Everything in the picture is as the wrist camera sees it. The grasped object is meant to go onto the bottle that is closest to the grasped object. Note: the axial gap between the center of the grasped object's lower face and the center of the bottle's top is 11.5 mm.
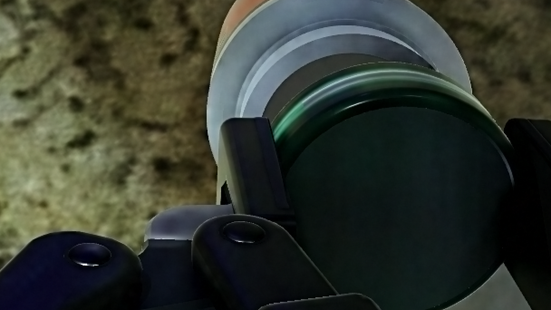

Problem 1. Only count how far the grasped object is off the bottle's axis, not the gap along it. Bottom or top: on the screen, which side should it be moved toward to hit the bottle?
top

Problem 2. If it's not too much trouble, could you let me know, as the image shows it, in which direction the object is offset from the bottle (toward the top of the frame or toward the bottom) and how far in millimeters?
Toward the bottom of the frame, 3.0 mm

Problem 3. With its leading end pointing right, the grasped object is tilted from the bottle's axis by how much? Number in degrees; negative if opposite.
-4

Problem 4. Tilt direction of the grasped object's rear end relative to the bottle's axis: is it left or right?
Right

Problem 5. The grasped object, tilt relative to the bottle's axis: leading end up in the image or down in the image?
Up

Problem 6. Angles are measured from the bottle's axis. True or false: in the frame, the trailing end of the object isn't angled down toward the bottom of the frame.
False

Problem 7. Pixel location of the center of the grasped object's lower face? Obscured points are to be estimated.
(376, 176)

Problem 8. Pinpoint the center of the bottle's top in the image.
(348, 141)

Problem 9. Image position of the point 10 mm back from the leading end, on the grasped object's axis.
(388, 204)

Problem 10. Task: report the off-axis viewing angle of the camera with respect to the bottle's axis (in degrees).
14°

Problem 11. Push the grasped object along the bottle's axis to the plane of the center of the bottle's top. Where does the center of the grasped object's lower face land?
(367, 159)
